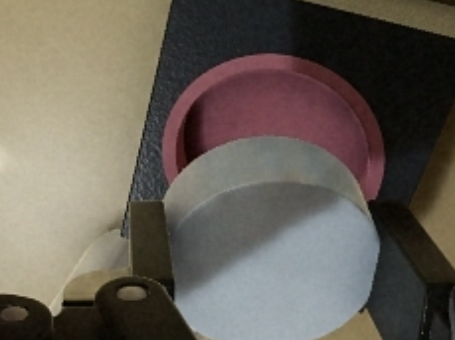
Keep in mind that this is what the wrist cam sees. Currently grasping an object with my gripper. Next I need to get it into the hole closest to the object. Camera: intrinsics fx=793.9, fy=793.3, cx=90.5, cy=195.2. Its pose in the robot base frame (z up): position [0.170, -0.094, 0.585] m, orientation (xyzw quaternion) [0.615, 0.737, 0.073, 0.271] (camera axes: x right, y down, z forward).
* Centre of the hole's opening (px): (268, 160)
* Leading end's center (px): (259, 223)
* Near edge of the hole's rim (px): (293, 71)
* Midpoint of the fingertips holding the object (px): (261, 240)
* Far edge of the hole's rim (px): (245, 238)
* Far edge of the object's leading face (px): (235, 299)
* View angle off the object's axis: 37 degrees
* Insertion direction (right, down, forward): [0.31, -0.44, 0.84]
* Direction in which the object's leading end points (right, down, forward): [0.05, -0.56, 0.83]
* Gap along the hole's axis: 40.9 mm
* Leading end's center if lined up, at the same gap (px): (246, 234)
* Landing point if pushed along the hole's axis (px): (280, 149)
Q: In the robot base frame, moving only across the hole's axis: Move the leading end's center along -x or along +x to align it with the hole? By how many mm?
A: +x, 3.5 mm
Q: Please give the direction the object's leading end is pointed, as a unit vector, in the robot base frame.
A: [-0.08, -0.27, -0.96]
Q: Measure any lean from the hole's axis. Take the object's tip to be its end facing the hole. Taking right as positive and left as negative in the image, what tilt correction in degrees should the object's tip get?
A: 16°
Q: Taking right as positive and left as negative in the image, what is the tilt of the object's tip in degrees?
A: -16°
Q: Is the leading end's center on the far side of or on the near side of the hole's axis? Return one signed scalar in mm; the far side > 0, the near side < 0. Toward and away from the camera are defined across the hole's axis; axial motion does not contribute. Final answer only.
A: -3.6
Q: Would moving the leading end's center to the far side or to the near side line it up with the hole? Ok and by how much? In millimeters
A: Far side, 3.6 mm
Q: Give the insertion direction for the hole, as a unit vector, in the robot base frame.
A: [0.00, 0.00, -1.00]
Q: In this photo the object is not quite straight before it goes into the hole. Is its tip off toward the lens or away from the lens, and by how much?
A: Toward the lens, 4°
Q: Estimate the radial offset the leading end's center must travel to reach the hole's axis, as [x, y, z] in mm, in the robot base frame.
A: [3.5, -2.3, 0.0]
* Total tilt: 16 degrees
